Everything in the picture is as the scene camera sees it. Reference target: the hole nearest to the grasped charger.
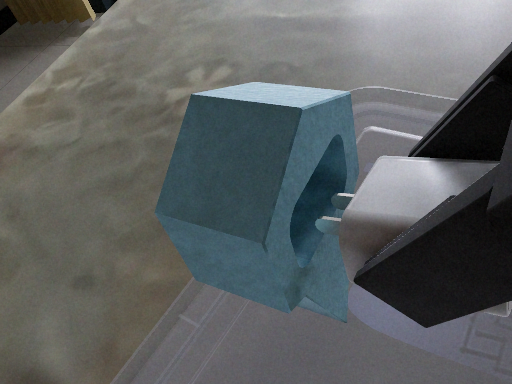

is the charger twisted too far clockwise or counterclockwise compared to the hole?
clockwise
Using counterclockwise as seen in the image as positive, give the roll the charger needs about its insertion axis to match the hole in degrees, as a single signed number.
10
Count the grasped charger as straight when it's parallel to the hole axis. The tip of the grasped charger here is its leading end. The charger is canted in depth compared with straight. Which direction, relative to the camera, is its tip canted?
Away from the camera
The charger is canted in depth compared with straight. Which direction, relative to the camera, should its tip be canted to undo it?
Toward the camera
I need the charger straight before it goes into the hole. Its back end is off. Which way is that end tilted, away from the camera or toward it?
Toward the camera.
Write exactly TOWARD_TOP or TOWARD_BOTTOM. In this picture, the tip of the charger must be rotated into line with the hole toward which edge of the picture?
TOWARD_TOP
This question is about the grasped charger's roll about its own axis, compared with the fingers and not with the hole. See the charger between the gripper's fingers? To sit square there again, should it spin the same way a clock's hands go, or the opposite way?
It should spin the opposite way to a clock's hands, by 8°.
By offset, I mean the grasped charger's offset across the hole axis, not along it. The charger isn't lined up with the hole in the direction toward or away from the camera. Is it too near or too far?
Too far
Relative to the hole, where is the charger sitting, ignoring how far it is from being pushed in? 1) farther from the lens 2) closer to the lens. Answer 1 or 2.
1
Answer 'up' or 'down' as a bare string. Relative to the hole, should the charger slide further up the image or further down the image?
up
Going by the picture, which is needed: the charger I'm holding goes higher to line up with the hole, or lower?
higher
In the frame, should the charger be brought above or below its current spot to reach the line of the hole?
Above
